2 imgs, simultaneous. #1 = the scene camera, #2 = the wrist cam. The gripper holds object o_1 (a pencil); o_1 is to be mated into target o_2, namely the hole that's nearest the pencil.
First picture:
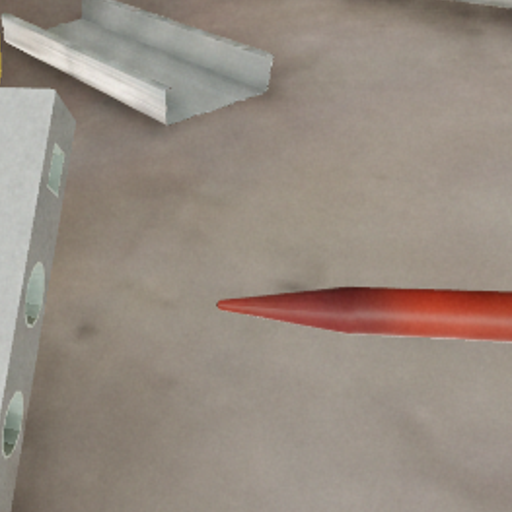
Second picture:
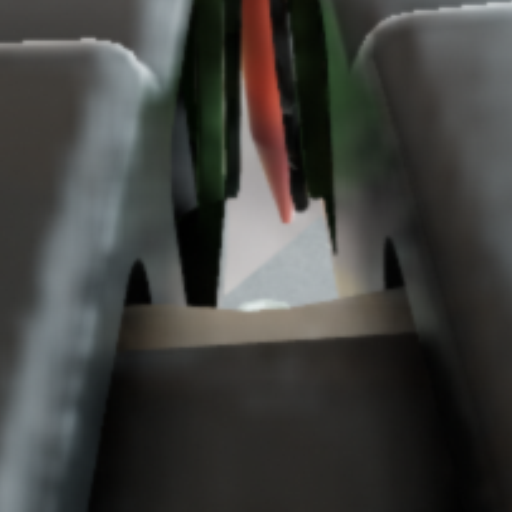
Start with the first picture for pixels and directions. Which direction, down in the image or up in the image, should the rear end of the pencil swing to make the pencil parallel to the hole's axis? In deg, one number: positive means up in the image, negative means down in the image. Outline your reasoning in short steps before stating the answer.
Leading end at (215, 304)
30 mm back along its center line: (454, 314)
If it were straight, that would be at (458, 343)
The difference has a component of 28.1 px up in the image
At about 7.08 px/mm, that's 28.1 / 7.08 = 4.0 mm
Its rear end leans asin(4.0 / 30) = 8° that way, so its leading end points down in the image
Answer: -8

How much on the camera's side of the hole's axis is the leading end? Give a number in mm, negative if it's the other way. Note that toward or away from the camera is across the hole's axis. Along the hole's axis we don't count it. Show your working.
The first picture: leading end at (215, 304), hole at (35, 295)
The second picture: leading end at (287, 221), hole at (267, 333)
Let g be the gap along the axis, d the offset away from the first picture's camera, and s the offset downward in the first picture
s ≈ -3.4 mm
In the first picture it looks 27.5 mm out along the axis: 0.97 g + 0.24 d = 27.5
In the second picture it looks 0.7 mm across the axis (right is positive): -0.86 d + 0.52 s = 0.7
Solving: g = 29.1 mm, d = -2.9 mm
Answer: +2.9

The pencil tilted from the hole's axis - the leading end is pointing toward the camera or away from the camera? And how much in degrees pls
Toward, 5 degrees
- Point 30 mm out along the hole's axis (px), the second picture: (286, 191)
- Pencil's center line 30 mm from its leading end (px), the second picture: (271, 48)
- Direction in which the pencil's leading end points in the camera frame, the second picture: [0.08, 0.75, 0.66]
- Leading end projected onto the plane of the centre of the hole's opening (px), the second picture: (268, 358)
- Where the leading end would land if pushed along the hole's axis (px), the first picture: (33, 276)
